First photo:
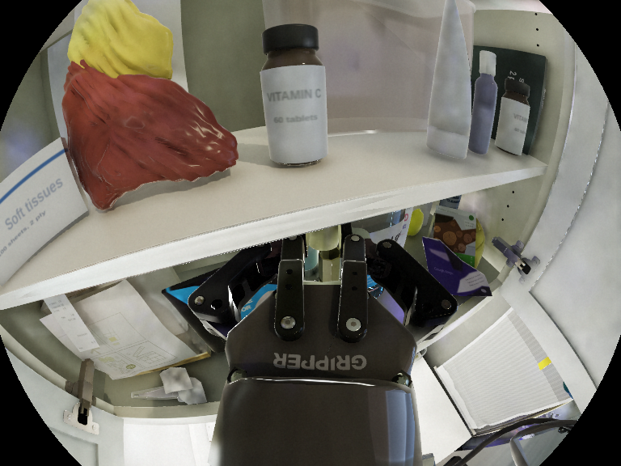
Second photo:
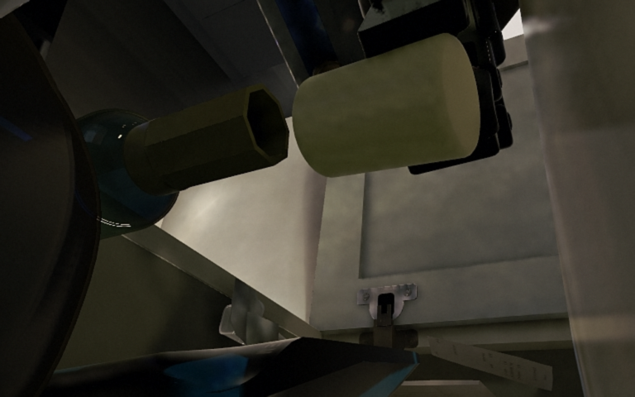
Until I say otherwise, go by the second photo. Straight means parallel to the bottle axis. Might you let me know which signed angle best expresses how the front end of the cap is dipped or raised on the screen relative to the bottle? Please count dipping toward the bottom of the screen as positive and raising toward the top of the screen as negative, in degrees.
-3°
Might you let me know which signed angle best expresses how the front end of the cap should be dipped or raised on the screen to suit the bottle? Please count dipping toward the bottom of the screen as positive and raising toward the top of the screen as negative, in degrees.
+3°
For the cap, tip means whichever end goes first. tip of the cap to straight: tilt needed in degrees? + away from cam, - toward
-11°
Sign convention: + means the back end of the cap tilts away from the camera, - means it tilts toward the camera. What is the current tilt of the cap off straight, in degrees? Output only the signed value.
-11
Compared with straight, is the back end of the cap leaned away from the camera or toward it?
Toward the camera
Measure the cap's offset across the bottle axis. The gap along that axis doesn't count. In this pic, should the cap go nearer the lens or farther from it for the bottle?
Nearer
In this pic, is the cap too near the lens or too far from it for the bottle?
Too far
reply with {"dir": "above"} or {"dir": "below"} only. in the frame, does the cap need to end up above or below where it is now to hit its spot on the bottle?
{"dir": "above"}
